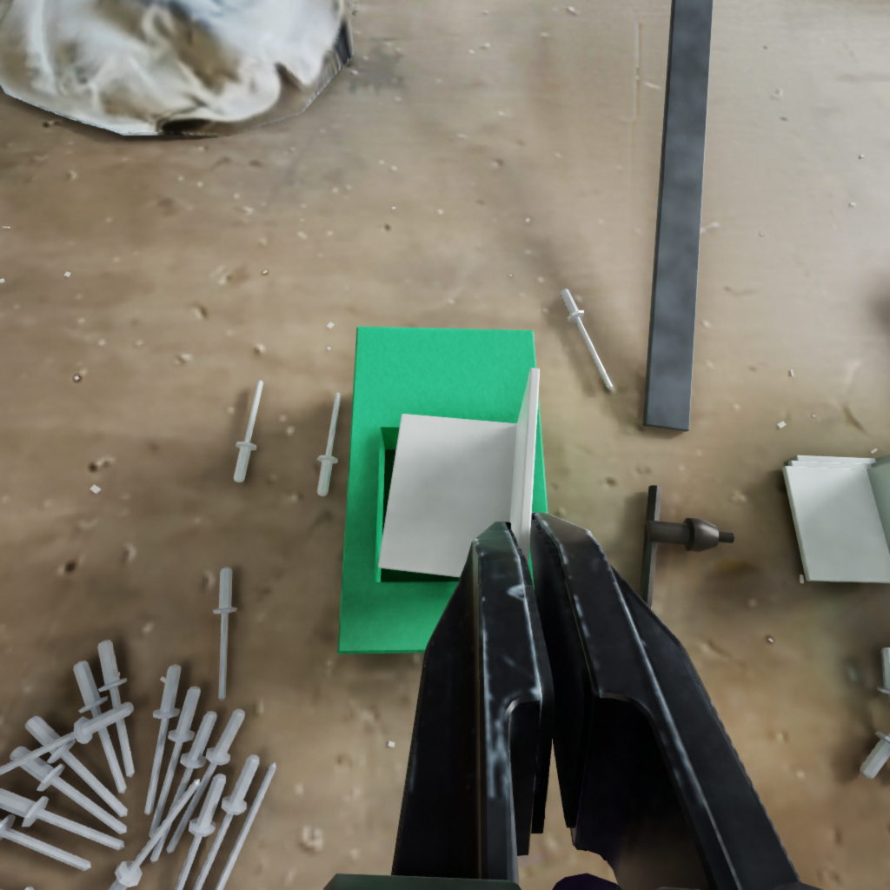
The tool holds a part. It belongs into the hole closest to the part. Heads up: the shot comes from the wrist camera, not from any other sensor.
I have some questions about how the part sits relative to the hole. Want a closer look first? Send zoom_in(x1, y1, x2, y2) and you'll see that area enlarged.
zoom_in(340, 340, 620, 620)
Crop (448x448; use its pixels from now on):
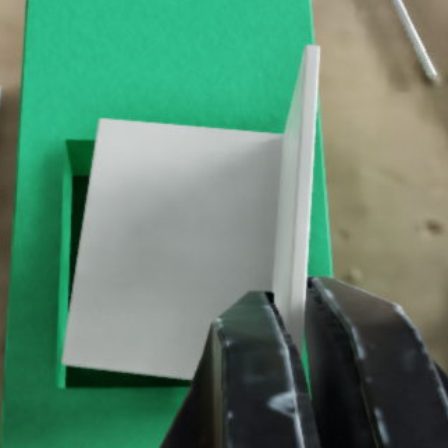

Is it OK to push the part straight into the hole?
Not yet. Swing the part's tail end 6.0° right, pivoting on its leading end. Roll it 7.1° counterclockwise, as seen from its tail end. Move the part 3.2 mm left and 0.7 mm down in the image. Then push it straight in.

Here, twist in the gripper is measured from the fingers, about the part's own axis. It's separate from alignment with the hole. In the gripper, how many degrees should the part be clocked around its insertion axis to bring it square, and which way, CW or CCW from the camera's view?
5.9° CCW

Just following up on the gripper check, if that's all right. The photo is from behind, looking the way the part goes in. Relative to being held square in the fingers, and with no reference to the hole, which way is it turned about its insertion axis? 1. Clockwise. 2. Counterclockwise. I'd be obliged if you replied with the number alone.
1
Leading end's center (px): (183, 247)
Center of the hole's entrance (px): (162, 257)
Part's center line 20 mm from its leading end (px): (178, 215)
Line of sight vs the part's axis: 13.2°
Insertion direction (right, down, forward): [-0.05, 0.33, 0.94]
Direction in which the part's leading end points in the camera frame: [0.05, 0.32, 0.94]
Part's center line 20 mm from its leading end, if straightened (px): (192, 215)
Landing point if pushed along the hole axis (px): (181, 253)
